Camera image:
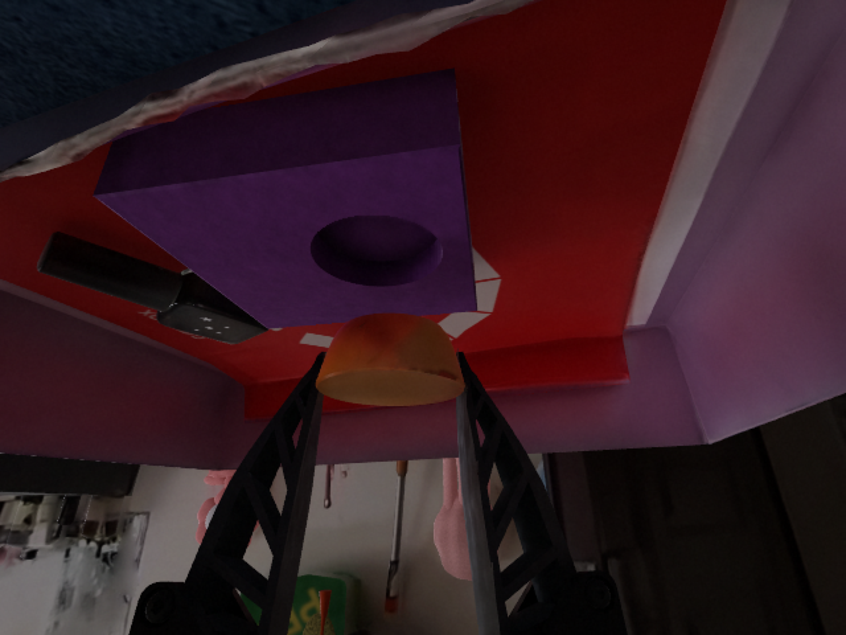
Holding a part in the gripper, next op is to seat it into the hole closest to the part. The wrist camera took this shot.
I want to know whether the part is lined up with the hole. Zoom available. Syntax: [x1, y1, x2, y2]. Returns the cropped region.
[270, 140, 520, 390]
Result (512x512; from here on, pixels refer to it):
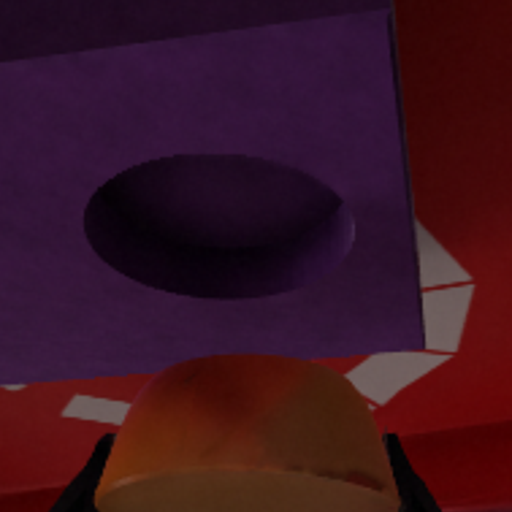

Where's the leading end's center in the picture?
x=252, y=396

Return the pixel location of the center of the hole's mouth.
x=221, y=236

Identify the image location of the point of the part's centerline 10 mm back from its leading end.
x=250, y=465

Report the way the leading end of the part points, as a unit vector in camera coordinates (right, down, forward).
[0.00, -0.92, 0.40]

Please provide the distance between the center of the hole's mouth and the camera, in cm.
12.9 cm

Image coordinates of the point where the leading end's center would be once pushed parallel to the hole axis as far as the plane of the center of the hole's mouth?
x=253, y=252

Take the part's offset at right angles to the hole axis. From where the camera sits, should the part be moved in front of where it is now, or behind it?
in front

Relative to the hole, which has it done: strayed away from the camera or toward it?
away

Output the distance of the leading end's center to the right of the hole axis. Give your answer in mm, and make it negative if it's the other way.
4.8

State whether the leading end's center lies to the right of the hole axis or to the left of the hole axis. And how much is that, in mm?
right, 4.8 mm

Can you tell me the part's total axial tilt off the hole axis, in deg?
1.2°
